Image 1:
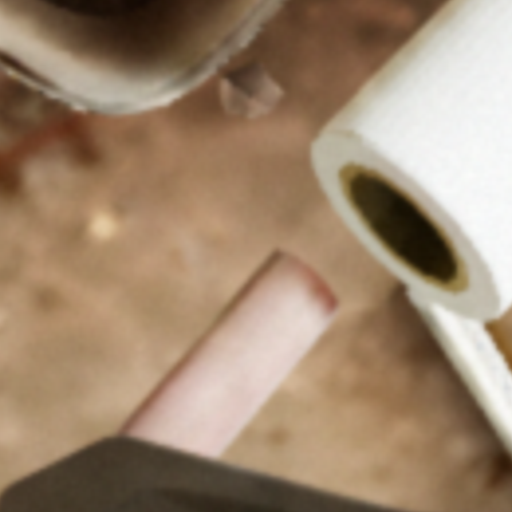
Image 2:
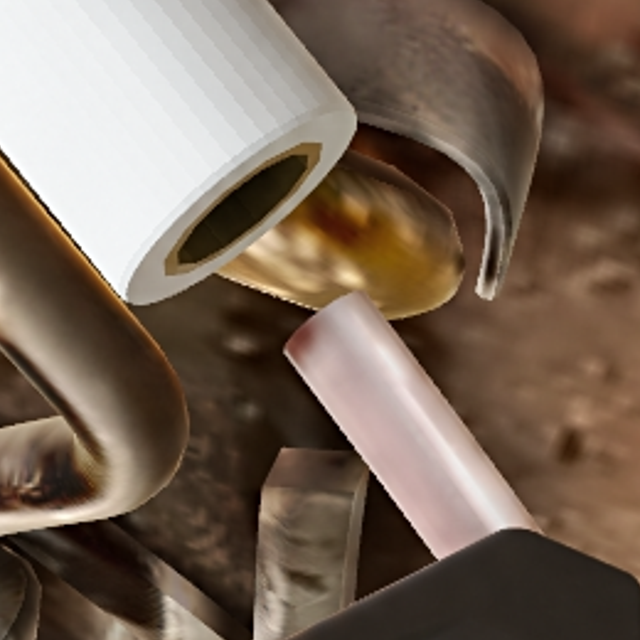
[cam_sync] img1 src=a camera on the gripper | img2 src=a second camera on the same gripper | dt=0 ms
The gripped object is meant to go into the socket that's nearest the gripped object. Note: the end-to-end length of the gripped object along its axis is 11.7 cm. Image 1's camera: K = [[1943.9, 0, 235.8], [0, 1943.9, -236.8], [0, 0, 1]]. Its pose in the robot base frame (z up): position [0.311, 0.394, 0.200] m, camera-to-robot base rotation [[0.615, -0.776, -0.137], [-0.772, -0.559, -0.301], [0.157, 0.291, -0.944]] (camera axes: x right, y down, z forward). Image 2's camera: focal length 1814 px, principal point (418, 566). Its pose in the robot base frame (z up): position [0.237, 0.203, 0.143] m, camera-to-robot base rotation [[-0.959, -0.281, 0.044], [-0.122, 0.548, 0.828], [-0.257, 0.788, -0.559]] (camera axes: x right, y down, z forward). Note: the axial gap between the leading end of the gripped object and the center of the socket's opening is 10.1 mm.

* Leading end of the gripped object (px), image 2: (324, 321)
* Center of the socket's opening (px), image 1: (403, 228)

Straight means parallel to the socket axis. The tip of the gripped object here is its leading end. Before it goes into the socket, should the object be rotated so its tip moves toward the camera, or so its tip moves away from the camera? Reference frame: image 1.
It should be rotated so its tip moves toward the camera.

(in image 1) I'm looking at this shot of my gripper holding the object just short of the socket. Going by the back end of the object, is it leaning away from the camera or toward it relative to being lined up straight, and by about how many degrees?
Toward the camera, 3°
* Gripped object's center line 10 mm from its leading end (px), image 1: (233, 365)
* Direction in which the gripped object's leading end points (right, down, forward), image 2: [-0.59, -0.80, 0.08]

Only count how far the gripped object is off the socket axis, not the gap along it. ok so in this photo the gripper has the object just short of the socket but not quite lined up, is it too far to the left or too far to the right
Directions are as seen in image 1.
too far to the left

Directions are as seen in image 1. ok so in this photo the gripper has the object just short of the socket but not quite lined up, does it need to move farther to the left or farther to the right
farther to the right
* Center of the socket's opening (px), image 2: (242, 210)

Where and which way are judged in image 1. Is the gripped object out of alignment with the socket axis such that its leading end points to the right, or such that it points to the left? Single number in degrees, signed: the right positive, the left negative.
-3
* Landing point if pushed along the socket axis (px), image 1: (378, 203)
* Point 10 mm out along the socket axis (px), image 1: (330, 306)
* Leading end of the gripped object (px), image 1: (304, 281)
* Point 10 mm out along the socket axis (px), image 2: (324, 311)
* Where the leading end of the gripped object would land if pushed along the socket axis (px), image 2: (243, 221)
